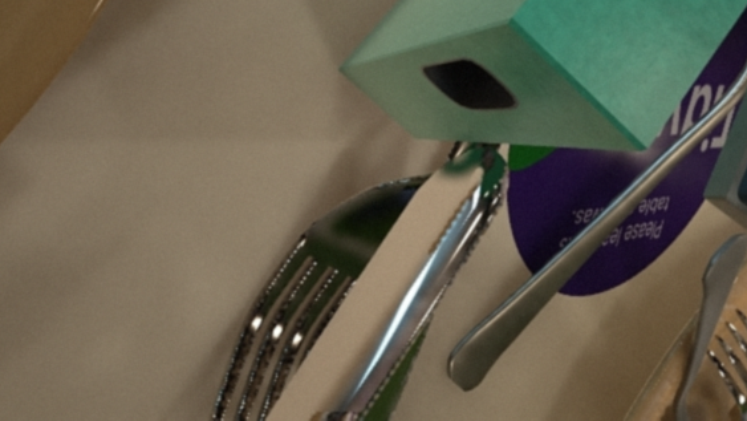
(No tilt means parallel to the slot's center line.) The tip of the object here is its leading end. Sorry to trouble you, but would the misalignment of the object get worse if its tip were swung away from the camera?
Yes
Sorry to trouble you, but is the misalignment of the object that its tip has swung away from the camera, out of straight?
Yes
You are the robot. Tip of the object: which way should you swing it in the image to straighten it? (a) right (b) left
a
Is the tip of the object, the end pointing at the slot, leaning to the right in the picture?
No
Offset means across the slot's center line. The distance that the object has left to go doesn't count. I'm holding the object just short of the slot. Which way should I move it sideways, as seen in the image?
Left.
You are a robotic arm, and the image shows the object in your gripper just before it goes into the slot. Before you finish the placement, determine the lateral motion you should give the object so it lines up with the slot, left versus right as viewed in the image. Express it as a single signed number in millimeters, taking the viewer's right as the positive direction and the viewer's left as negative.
-8 mm
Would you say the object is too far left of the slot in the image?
No
